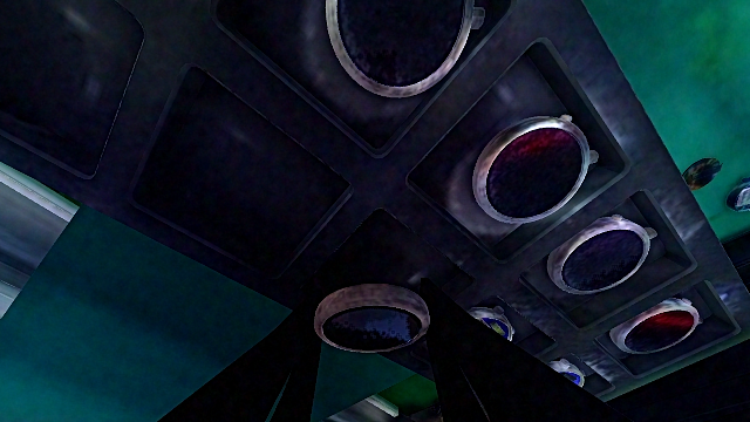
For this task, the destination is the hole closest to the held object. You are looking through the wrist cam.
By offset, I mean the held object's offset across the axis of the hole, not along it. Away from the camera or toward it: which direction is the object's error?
Toward the camera.
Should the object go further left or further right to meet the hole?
right
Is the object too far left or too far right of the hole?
left
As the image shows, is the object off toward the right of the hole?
No
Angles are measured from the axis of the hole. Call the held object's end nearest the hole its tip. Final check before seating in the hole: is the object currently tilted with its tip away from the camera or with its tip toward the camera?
It is tilted with its tip 13° toward the camera.
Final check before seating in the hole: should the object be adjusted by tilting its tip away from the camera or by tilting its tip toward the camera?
It should be adjusted by tilting its tip 13° away from the camera.
